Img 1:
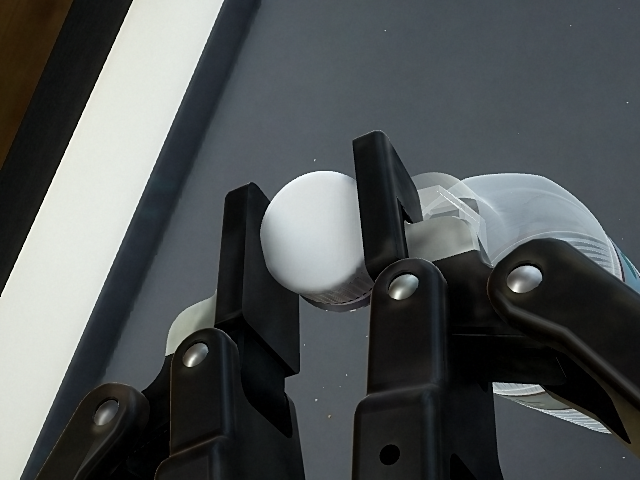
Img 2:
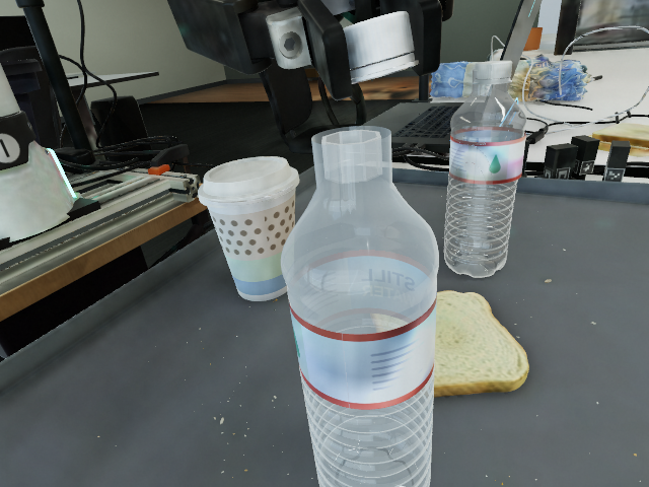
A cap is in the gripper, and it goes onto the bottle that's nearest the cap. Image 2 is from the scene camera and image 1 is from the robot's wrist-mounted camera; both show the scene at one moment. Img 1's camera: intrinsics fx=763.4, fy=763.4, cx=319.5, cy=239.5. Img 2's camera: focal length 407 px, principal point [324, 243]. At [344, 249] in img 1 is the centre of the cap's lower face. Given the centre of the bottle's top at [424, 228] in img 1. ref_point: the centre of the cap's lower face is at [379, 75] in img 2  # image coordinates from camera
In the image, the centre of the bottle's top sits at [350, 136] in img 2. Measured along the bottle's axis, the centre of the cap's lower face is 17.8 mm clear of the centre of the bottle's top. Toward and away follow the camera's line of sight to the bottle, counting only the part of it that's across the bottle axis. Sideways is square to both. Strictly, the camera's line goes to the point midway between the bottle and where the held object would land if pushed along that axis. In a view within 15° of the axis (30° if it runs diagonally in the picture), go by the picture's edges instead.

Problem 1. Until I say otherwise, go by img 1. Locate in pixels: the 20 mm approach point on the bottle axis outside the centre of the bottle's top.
[383, 199]

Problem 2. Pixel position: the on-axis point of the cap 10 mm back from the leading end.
[327, 238]

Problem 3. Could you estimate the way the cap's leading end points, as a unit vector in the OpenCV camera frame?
[0.39, 0.25, 0.89]

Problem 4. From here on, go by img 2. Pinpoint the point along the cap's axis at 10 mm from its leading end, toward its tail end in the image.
[372, 44]

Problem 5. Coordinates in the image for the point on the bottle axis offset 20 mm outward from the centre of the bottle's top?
[347, 74]

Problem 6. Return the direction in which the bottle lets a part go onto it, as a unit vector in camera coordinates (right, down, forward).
[0.09, 0.88, 0.46]

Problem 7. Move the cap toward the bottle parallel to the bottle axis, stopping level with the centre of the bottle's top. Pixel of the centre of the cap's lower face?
[380, 128]

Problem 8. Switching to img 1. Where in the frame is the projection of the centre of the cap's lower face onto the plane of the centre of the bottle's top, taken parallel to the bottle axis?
[384, 271]

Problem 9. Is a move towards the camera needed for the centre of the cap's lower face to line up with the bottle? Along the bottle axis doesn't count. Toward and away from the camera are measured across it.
yes

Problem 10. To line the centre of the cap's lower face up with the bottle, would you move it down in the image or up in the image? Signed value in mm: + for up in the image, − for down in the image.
13.4

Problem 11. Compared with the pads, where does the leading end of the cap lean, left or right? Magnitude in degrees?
0°

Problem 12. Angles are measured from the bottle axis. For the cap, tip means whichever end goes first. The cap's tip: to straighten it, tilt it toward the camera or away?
Toward, by 10°.

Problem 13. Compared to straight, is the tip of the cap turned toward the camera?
No

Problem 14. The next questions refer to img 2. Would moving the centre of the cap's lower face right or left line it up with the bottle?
left

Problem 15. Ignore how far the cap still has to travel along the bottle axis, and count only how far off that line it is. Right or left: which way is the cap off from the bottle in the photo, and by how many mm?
Right, 10.5 mm
